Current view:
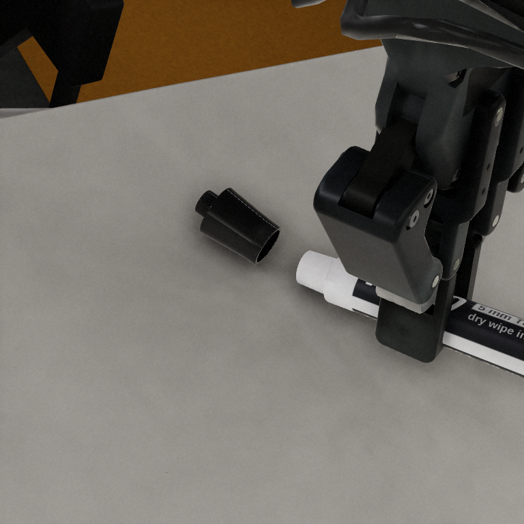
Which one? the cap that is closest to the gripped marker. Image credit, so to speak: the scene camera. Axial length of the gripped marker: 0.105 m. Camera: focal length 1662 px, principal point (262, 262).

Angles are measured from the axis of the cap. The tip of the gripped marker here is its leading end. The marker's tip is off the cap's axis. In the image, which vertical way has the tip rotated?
Down
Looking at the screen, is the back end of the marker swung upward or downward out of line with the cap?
upward
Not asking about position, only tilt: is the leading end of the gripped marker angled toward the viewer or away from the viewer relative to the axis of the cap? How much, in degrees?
away, 15°
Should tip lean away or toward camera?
toward
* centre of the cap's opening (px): (268, 246)
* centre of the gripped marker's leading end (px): (305, 267)
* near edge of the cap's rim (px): (265, 244)
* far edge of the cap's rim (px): (271, 248)
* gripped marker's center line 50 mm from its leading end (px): (434, 315)
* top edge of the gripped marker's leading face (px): (311, 250)
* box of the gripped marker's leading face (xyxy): [296, 250, 314, 283]
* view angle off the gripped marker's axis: 66°
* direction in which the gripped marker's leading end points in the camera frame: [-0.85, -0.32, 0.42]
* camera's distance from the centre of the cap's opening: 57.2 cm
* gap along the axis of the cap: 13.9 mm
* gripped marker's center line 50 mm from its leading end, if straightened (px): (424, 349)
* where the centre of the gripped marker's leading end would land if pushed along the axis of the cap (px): (272, 244)
